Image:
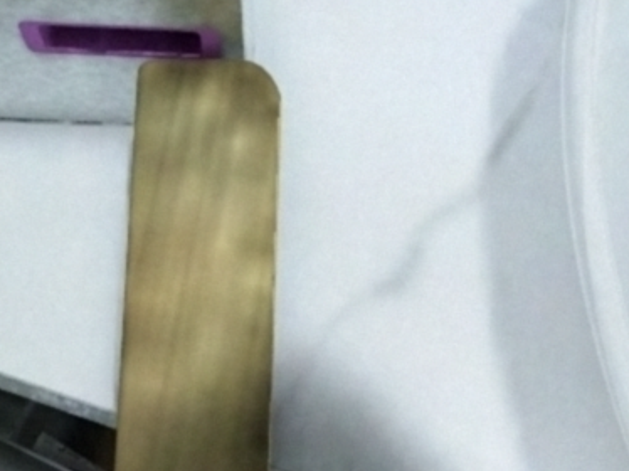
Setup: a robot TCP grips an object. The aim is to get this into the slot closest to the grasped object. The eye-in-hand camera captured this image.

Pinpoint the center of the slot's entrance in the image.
[121, 41]
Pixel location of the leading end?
[212, 64]
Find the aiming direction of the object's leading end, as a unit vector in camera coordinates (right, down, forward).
[0.01, -0.87, 0.49]
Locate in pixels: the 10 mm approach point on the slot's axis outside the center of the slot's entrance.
[115, 85]
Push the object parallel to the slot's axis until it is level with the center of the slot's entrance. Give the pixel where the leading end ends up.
[213, 56]
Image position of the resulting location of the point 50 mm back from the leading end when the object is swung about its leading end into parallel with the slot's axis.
[192, 302]
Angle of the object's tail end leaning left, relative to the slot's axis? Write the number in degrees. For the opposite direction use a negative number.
0
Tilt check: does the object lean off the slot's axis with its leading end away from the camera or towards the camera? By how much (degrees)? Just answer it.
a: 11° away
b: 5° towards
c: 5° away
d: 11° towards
c
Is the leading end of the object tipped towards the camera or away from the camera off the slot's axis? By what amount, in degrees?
away, 5°
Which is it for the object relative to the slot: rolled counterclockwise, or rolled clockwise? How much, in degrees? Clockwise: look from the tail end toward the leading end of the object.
clockwise, 4°
